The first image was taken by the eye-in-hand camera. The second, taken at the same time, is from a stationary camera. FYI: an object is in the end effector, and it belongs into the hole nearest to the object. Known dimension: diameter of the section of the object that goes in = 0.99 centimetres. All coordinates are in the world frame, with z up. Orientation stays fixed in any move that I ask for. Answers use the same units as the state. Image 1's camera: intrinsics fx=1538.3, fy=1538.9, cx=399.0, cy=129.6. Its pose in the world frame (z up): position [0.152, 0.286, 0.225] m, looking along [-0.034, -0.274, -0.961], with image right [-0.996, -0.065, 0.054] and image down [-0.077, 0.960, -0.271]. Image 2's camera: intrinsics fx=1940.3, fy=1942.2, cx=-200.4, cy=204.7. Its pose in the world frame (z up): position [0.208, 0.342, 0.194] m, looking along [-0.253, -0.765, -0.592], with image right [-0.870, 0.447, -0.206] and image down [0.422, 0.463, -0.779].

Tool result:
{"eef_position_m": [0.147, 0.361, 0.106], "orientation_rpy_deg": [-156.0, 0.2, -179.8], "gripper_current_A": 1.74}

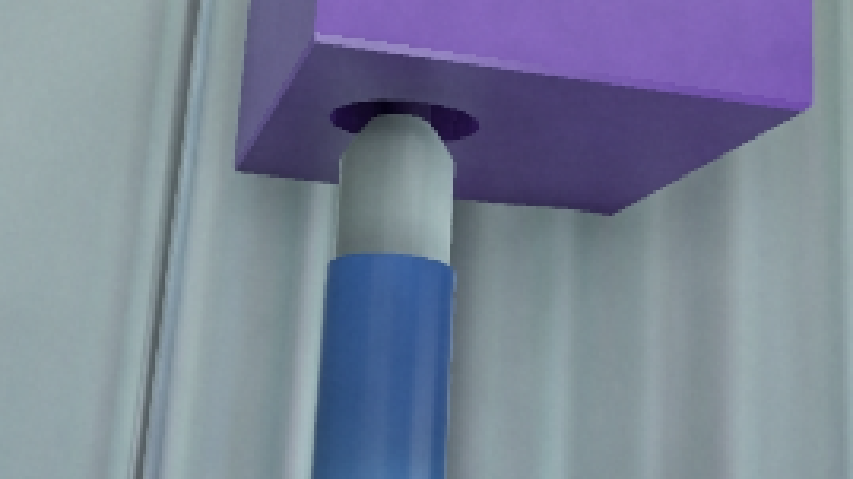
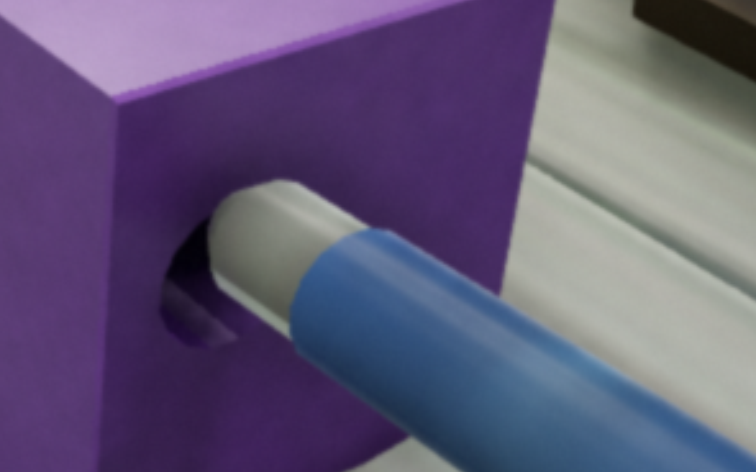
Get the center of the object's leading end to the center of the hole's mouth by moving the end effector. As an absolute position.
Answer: [0.146, 0.359, 0.100]
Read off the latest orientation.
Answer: [-156.0, 0.2, -179.8]
